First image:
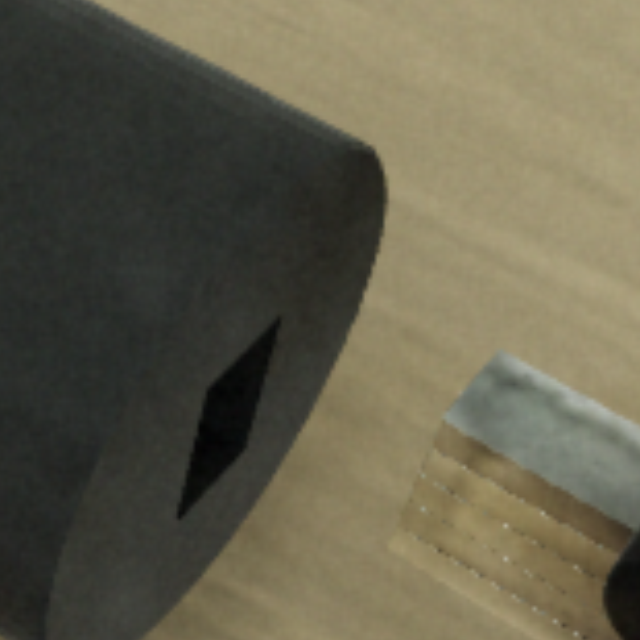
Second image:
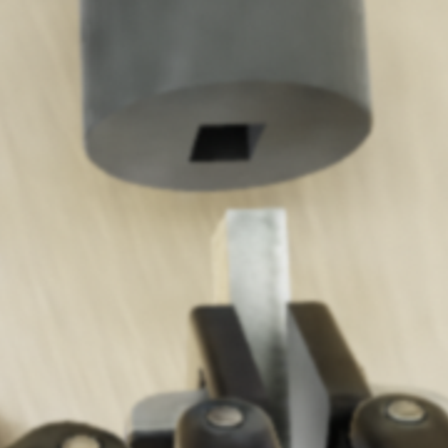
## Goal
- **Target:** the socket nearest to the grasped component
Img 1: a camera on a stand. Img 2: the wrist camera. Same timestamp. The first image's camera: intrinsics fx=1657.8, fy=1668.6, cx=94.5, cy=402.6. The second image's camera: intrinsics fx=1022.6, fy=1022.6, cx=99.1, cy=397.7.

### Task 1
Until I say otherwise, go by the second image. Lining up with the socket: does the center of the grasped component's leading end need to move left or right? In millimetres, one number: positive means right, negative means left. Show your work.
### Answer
Leading end at (246, 221), socket at (225, 143)
Gap along the axis ≈ 17.5 mm
Pushed straight in, it lands at (241, 124)
Its miss has a component of 17.1 px right
Scale that way ≈ 5.68 px/mm
Offset = 17.1 / 5.68 = 3.0 mm
Answer: -3.0

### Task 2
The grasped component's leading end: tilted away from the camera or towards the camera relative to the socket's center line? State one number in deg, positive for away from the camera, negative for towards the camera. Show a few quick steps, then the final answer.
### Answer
If it were straight, the grasped component would be seen about 72° from end-on
It's seen about 72° from end-on
Its rear end leans 72 - 72 = 0°
Answer: 0

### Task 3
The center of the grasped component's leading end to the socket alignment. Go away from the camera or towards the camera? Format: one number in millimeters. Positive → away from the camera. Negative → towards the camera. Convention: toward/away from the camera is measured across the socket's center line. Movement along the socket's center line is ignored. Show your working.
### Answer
The second image: leading end at (246, 221), socket at (225, 143)
The first image: leading end at (439, 448), socket at (227, 421)
Let g be the gap along the axis, d the offset away from the second image's camera, and s the offset to the right in the second image
s ≈ 3.0 mm
In the second image it looks 13.3 mm out along the axis: 0.93 g + 0.37 d = 13.3
In the first image it looks -6.8 mm across the axis (down is positive): 0.53 d - 0.85 s = -6.8
Solving: g = 17.5 mm, d = -8.0 mm
Answer: 8.0
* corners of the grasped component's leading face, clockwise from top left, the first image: (495, 346), (440, 481), (384, 547), (438, 412)
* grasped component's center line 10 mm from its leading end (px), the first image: (551, 514)
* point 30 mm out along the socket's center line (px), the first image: (538, 608)
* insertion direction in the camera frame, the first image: [-0.80, -0.49, 0.34]
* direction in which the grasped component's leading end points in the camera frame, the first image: [-0.80, -0.49, 0.34]
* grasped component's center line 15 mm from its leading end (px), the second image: (250, 307)
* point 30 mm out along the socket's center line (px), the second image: (233, 304)
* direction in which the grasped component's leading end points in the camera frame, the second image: [-0.02, -0.99, 0.15]
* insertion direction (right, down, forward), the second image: [-0.03, -0.99, 0.14]
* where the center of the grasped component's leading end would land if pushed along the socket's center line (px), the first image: (255, 342)
